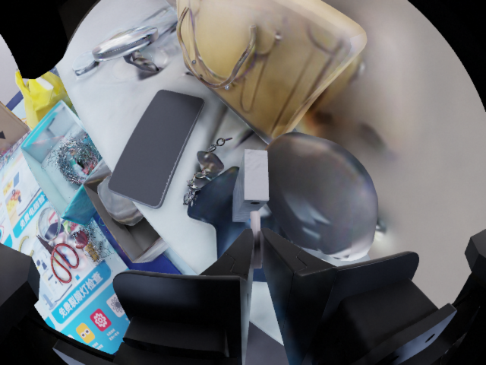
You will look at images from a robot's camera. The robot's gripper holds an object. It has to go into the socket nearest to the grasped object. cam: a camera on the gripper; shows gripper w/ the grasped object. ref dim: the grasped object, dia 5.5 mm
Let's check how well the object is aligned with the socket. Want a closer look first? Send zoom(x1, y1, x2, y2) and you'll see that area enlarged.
zoom(190, 180, 290, 280)
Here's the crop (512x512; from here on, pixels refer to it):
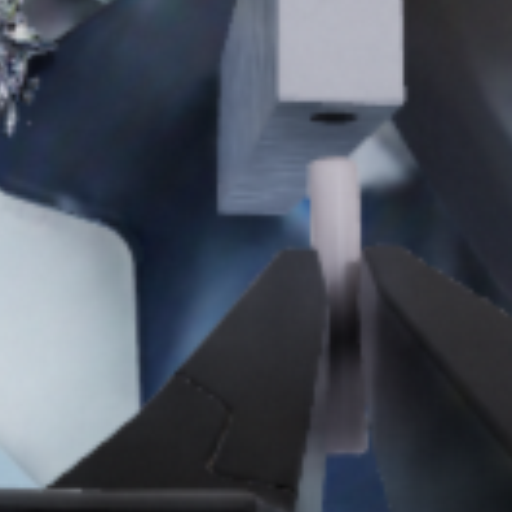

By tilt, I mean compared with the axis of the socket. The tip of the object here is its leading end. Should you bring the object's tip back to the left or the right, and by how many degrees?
The right, 2°

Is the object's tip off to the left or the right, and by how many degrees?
The left, 2°

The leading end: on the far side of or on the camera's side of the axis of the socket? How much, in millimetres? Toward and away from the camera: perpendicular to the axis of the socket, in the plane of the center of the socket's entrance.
5 mm to the camera's side

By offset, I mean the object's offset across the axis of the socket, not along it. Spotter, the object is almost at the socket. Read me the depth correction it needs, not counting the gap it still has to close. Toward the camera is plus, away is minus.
-5 mm

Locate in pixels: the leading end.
[333, 162]

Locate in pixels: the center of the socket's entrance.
[334, 118]

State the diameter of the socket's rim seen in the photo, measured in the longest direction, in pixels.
52

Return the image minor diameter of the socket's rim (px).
11

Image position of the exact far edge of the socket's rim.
[334, 123]

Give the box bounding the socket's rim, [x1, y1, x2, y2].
[308, 112, 360, 123]

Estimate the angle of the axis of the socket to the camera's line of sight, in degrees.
77

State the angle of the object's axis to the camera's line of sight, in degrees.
75

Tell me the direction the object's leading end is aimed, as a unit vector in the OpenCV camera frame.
[-0.01, -0.92, 0.40]

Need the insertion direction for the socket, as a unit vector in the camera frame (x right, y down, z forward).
[0.01, -0.95, 0.32]

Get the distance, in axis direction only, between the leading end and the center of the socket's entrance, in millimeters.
6

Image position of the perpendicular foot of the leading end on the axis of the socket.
[334, 169]

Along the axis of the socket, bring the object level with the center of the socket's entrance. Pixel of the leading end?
[333, 108]

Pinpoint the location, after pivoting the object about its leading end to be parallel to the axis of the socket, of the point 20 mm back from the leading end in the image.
[333, 339]
